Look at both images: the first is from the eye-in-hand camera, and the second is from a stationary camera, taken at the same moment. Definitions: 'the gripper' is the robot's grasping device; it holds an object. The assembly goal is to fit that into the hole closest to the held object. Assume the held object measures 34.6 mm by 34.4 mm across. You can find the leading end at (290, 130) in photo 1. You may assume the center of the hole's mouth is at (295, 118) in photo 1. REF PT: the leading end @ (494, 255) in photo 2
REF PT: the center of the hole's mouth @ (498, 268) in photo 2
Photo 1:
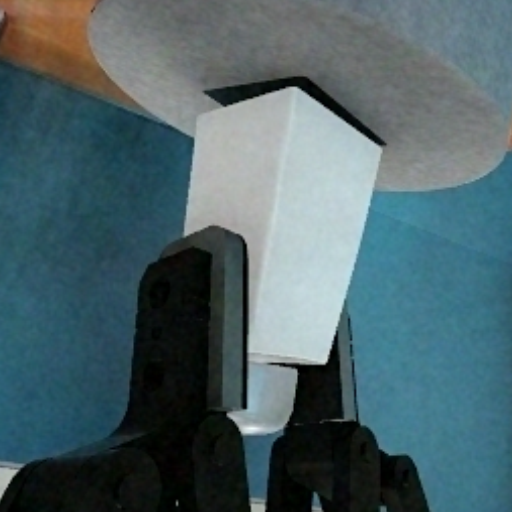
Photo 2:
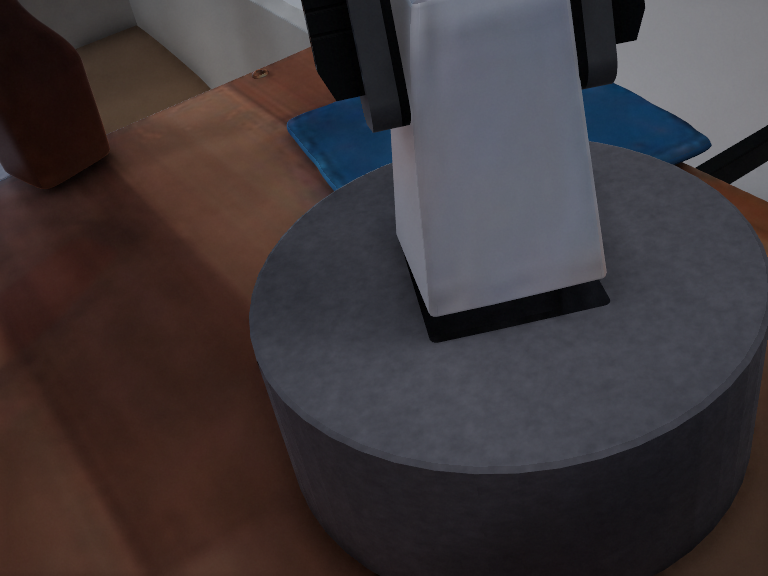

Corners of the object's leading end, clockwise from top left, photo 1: (194, 114), (295, 82), (385, 147), (287, 165)
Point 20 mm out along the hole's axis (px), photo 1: (274, 191)
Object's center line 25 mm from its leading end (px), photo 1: (273, 224)
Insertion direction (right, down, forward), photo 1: [0.26, -0.95, 0.18]
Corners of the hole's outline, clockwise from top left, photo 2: (399, 238), (556, 203), (612, 303), (430, 344)
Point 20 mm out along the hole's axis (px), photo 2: (490, 187)
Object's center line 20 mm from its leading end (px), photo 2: (485, 165)
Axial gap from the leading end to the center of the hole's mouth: 3.7 mm
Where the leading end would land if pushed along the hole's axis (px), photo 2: (496, 269)
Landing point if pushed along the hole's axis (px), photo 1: (294, 117)

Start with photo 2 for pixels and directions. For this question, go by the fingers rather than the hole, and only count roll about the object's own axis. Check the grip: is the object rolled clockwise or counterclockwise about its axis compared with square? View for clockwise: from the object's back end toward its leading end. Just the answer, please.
Counterclockwise

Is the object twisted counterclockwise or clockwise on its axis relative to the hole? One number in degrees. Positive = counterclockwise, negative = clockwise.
2

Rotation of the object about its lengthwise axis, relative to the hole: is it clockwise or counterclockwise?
Counterclockwise

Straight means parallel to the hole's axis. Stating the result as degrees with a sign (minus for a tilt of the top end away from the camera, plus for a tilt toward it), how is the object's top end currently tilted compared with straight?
-7°

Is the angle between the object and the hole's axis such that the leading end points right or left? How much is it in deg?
0°

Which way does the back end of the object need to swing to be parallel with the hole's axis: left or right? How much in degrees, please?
0°

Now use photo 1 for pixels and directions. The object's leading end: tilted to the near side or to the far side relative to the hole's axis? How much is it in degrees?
4° to the far side

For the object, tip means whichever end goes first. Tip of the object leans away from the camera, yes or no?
Yes
